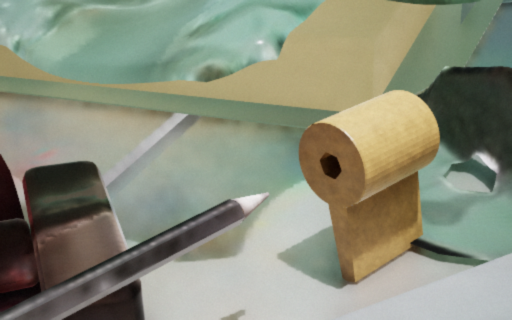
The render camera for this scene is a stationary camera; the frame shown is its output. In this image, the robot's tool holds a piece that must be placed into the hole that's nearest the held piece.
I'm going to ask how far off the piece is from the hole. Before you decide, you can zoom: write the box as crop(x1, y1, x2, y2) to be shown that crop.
crop(180, 70, 380, 270)
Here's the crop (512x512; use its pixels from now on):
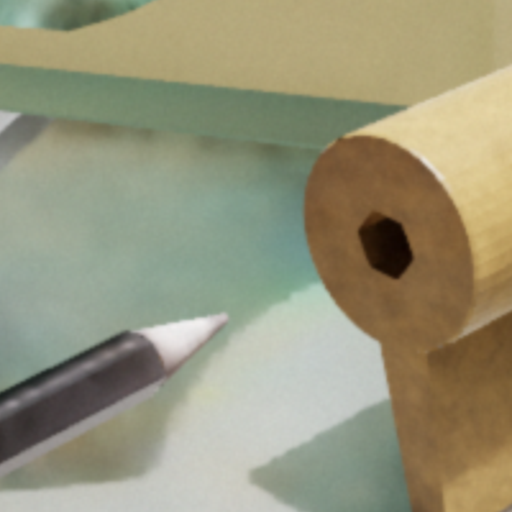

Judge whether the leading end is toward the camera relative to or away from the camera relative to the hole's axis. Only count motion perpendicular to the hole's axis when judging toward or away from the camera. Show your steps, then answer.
Leading end at [226, 317], hole at [385, 244]
Gap along the axis ≈ 26.4 mm
Pushed straight in, it lands at [392, 238]
Its miss has a component of 8.8 px toward the camera
Scale that way ≈ 5.83 px/mm
Offset = 8.8 / 5.83 = 1.5 mm
Final answer: Toward

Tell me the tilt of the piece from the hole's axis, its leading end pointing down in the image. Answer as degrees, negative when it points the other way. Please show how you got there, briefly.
Leading end at [226, 317]
20 mm back along its center line: [87, 388]
If it were straight, that would be at [82, 385]
The difference has a component of 5.0 px down in the image
At about 9.94 px/mm, that's 5.0 / 9.94 = 0.5 mm
Its back end leans asin(0.5 / 20) = 1° that way, so its leading end points up in the image
Final answer: -1

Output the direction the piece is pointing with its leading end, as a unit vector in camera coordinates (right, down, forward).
[0.70, -0.33, 0.63]

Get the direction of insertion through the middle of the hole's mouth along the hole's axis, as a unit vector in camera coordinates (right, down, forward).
[0.73, -0.32, 0.60]

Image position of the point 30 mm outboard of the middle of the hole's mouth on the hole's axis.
[195, 335]
